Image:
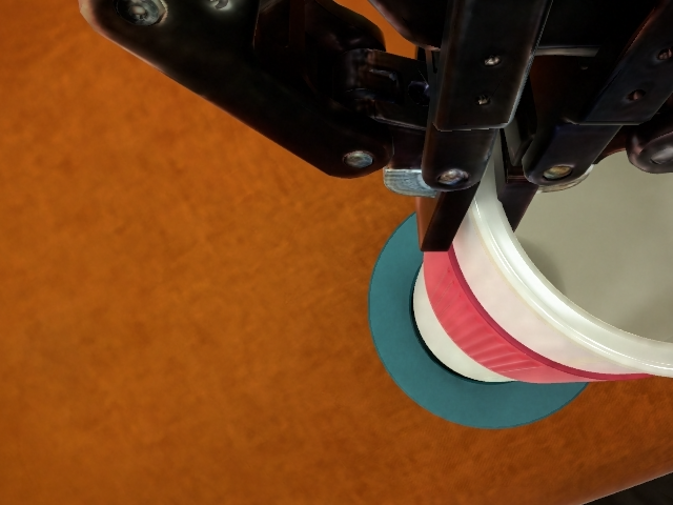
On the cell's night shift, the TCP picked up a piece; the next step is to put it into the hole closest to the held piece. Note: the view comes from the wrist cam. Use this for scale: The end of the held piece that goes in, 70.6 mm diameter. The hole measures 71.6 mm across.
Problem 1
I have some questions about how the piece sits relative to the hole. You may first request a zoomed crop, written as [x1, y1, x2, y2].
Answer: [300, 100, 660, 460]
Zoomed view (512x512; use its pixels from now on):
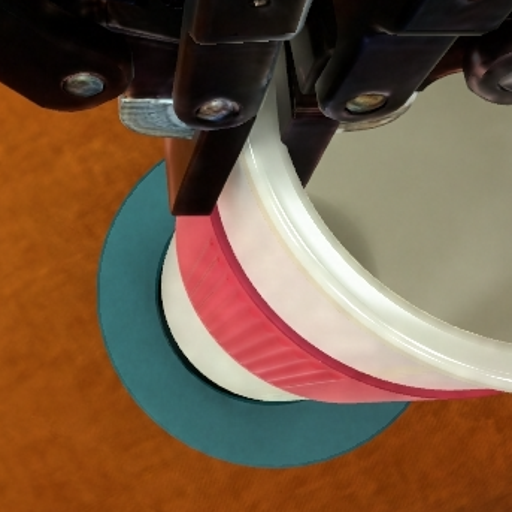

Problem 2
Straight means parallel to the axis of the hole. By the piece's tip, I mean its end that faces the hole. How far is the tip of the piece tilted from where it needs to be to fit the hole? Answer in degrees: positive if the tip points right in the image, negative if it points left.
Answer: -10.2°

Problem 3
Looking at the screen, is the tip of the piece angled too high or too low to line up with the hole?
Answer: Too low

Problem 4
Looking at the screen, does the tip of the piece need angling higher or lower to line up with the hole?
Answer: Higher
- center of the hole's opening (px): (266, 292)
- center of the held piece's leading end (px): (269, 290)
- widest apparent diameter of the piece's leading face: 223 px
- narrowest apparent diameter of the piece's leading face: 208 px
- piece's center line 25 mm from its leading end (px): (290, 273)
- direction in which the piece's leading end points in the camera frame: [-0.03, 0.27, 0.96]

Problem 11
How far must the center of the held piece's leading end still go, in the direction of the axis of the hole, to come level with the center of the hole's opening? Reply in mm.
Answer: Can't tell exactly when looking along the axis: about 0 to 28 mm. A side view would help.
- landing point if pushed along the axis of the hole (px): (267, 292)
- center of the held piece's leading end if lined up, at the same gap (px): (268, 290)
